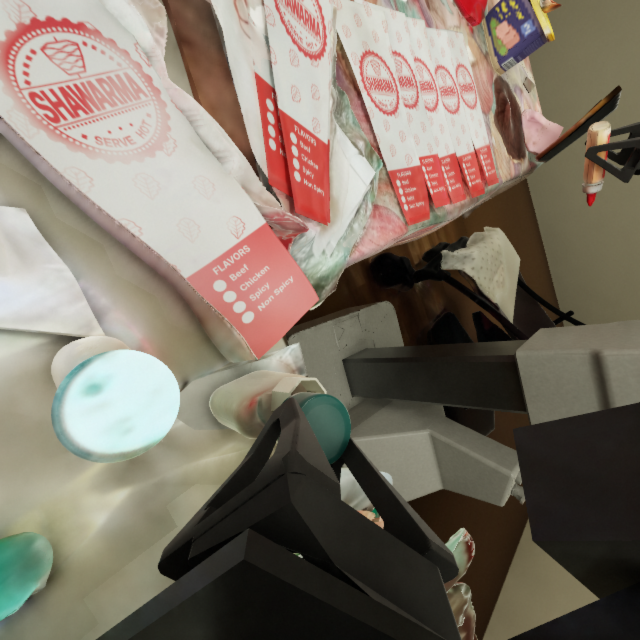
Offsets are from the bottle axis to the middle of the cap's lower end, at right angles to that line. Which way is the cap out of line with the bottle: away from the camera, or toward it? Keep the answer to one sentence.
It is out of line toward the camera.

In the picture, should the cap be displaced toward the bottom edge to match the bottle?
No

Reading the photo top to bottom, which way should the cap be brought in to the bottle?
Toward the top

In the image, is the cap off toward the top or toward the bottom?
Bottom

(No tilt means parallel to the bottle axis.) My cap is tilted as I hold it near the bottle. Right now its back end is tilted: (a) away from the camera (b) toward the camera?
b

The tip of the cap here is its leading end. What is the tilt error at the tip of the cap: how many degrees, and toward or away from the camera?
8° away from the camera

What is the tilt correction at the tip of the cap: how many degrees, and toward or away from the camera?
8° toward the camera
